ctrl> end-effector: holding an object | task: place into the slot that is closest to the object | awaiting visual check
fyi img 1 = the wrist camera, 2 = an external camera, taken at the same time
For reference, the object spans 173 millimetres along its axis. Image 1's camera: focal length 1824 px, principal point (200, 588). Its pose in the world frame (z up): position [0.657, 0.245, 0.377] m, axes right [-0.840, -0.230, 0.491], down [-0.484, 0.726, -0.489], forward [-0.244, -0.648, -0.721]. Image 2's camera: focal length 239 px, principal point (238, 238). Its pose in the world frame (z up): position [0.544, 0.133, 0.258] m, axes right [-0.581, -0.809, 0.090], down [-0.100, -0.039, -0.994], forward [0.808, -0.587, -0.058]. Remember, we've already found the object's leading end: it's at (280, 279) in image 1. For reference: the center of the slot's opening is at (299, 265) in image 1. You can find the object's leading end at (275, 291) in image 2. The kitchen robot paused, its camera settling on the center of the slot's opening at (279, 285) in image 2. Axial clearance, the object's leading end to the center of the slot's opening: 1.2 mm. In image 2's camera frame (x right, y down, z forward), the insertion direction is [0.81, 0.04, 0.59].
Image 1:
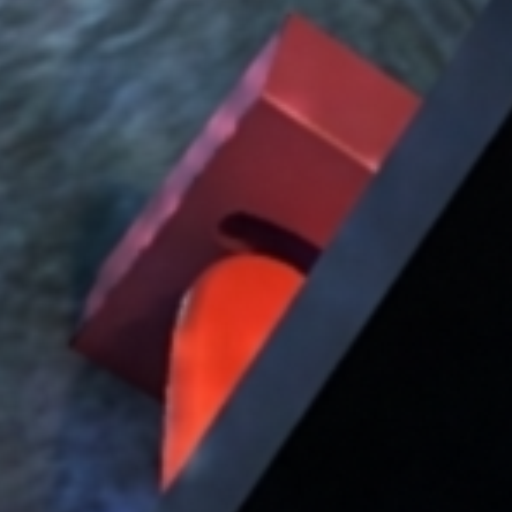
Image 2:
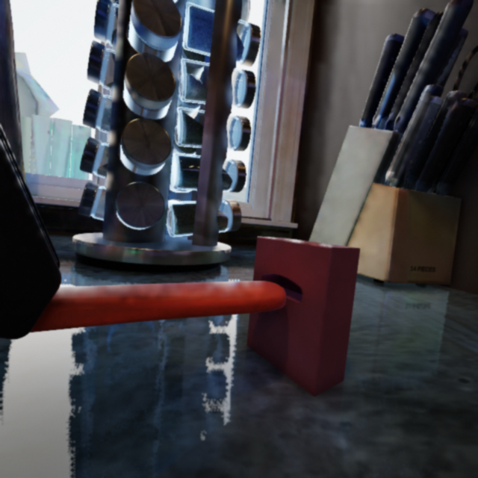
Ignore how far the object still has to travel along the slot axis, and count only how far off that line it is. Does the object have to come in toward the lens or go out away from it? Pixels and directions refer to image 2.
in
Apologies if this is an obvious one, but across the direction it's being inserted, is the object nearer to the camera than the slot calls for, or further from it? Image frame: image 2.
further
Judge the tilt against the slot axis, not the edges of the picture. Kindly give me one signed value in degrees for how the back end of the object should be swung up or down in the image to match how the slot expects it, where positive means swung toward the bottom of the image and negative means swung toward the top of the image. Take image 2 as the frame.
+2°
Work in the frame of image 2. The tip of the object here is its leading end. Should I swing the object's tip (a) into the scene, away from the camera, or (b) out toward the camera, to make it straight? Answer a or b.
b
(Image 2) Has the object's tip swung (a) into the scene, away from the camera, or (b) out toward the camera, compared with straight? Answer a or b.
a
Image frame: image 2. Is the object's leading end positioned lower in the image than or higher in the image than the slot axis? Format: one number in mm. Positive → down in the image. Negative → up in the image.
2.2
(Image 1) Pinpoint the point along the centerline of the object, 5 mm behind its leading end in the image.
(276, 304)
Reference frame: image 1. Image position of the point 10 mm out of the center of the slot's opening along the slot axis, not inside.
(283, 314)
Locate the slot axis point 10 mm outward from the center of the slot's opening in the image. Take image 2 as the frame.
(261, 287)
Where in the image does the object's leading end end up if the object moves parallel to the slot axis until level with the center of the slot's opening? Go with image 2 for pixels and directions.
(277, 291)
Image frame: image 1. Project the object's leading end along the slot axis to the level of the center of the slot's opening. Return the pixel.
(282, 273)
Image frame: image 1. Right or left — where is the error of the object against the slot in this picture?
Left
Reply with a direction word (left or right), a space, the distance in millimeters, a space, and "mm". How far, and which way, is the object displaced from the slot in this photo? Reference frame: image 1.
left 1.8 mm
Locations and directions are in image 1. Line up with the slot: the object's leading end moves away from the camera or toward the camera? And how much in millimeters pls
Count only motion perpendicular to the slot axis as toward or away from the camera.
Toward, 2.2 mm
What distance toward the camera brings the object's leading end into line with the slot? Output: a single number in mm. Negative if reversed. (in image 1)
2.2
